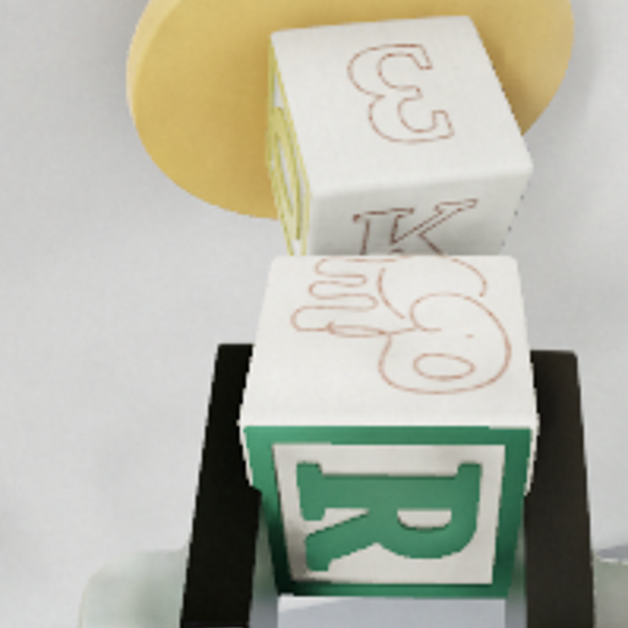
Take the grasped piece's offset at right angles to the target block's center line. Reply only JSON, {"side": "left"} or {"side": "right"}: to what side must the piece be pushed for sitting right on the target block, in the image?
{"side": "right"}
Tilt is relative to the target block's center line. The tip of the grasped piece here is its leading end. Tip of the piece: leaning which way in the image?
Right
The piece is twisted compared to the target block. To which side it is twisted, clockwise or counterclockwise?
Counterclockwise
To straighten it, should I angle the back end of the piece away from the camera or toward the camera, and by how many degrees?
Away from the camera, 27 degrees
